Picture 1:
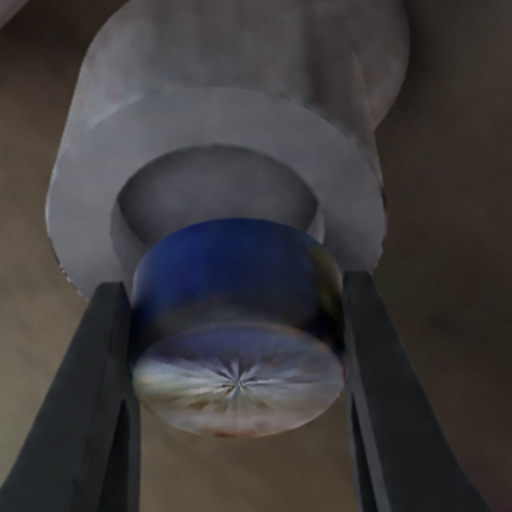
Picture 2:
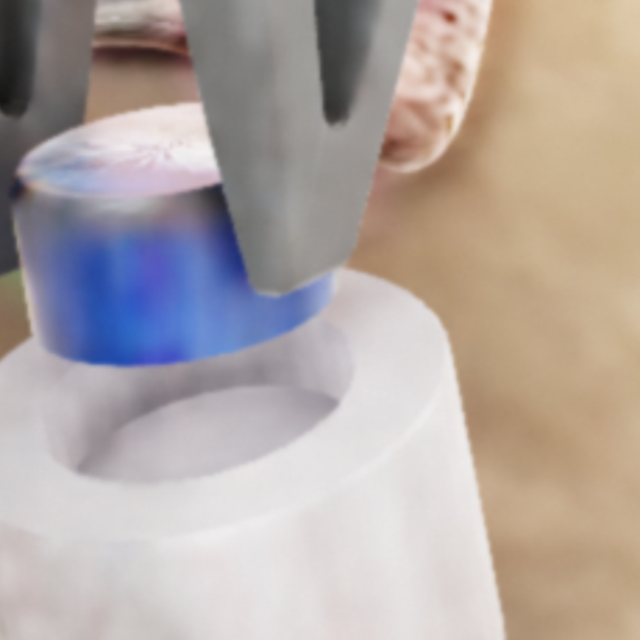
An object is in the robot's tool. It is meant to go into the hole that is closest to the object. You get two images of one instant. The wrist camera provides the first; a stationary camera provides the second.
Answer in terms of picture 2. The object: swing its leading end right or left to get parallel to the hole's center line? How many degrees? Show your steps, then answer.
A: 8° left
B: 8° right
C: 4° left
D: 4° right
Leading end at [185, 302]
10 mm back along its center line: [171, 207]
If it were straight, that would be at [164, 213]
The difference has a component of 7.8 px right
At about 10.44 px/mm, that's 7.8 / 10.44 = 0.7 mm
Its back end leans asin(0.7 / 10) = 4° that way, so its leading end points left
Answer: D
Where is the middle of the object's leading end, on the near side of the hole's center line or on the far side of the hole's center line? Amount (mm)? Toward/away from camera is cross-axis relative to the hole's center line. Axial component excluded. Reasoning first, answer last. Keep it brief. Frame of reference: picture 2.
Picture 2: leading end at [185, 302], hole at [197, 389]
Picture 1: leading end at [237, 290], hole at [217, 234]
Let g be the gap along the axis, d the offset away from picture 2's camera, and s the offset to the right in picture 2
s ≈ 0.9 mm
In picture 2 it looks 8.5 mm out along the axis: 0.87 g + 0.5 d = 8.5
In picture 1 it looks 3.3 mm across the axis (right is positive): 0.66 d - 0.75 s = 3.3
Solving: g = 6.3 mm, d = 6.0 mm
Answer: far side, 6.0 mm
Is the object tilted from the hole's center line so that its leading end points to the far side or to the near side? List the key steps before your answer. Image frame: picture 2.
Leading end at [185, 302]
10 mm back along its center line: [171, 207]
If it were straight, that would be at [164, 213]
The difference has a component of 5.3 px to the far side
At about 4.49 px/mm, that's 5.3 / 4.49 = 1.2 mm
Its back end leans asin(1.2 / 10) = 7° that way, so its leading end points to the near side
Answer: near side
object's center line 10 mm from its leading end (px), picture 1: [238, 346]
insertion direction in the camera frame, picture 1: [0.00, -0.66, 0.75]
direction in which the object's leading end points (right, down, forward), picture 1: [-0.02, -0.76, 0.65]
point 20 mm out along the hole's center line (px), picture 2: [153, 208]
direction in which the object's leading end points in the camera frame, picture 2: [0.12, 0.96, 0.26]
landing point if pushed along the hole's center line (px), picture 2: [199, 357]
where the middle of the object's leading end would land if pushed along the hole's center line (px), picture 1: [238, 261]
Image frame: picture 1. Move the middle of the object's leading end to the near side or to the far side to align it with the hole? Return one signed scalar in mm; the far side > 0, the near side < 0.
-5.1
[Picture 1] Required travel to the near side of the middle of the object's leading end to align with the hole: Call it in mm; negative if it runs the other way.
+5.1
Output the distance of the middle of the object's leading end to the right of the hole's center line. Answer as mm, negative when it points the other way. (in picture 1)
+3.2
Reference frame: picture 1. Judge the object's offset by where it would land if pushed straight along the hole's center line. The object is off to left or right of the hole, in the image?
Right
